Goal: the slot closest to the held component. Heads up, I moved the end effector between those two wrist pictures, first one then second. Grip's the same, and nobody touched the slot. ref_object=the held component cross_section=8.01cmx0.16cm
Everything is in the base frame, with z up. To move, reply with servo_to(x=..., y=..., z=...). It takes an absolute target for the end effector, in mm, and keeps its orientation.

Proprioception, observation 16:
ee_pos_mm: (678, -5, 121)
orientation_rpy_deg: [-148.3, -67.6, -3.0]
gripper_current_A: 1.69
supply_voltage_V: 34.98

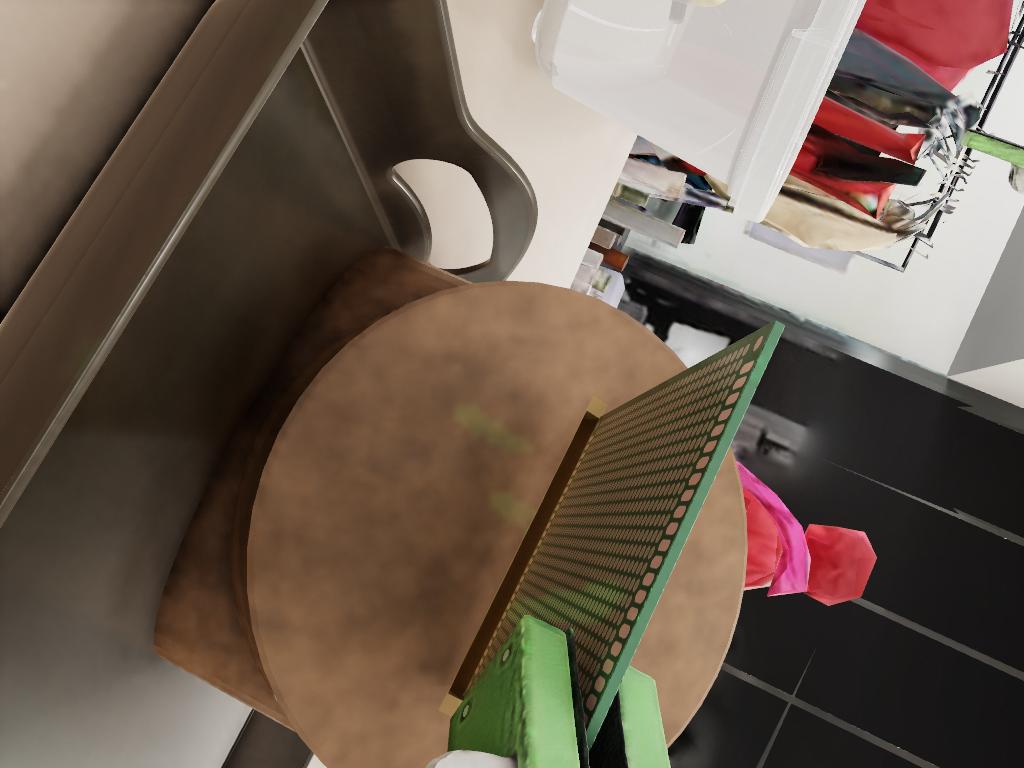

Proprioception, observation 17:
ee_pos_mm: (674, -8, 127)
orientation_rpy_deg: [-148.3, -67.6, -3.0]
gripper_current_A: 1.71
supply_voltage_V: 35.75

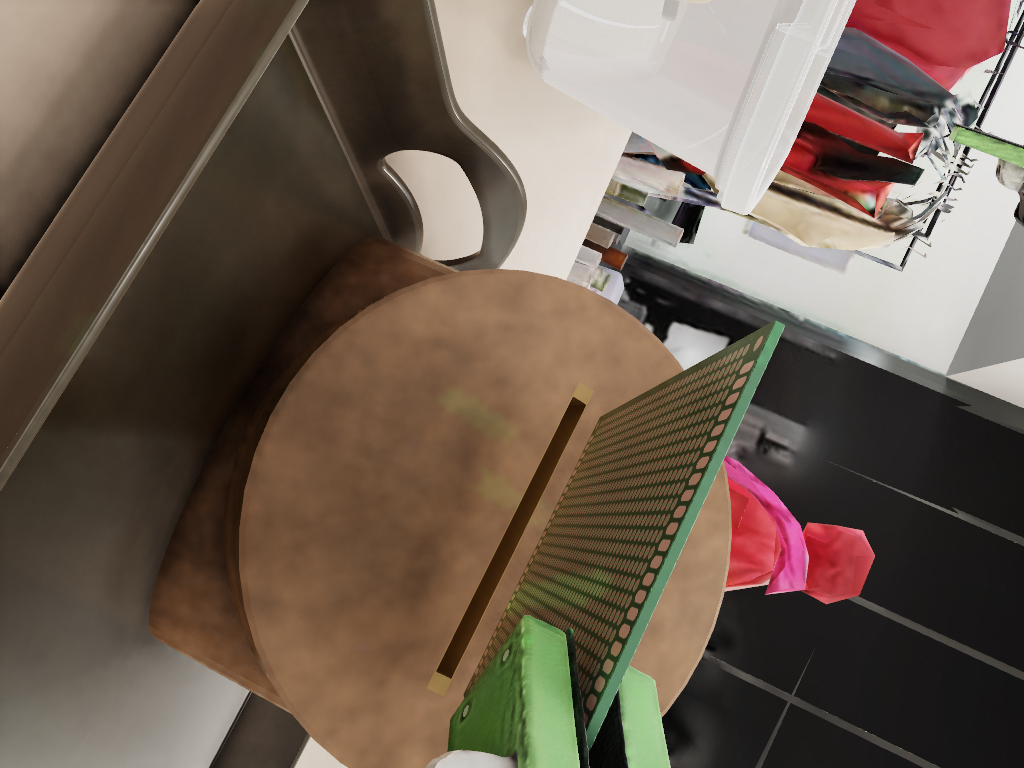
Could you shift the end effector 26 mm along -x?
servo_to(x=648, y=-8, z=127)
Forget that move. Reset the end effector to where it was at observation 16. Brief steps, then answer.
Now at (674, -8, 127)
Move by (4, 3, -6)
x: 674 + 4 = 678
y: -8 + 3 = -5
z: 127 - 6 = 121
So: servo_to(x=678, y=-5, z=121)
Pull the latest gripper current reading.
1.71 A
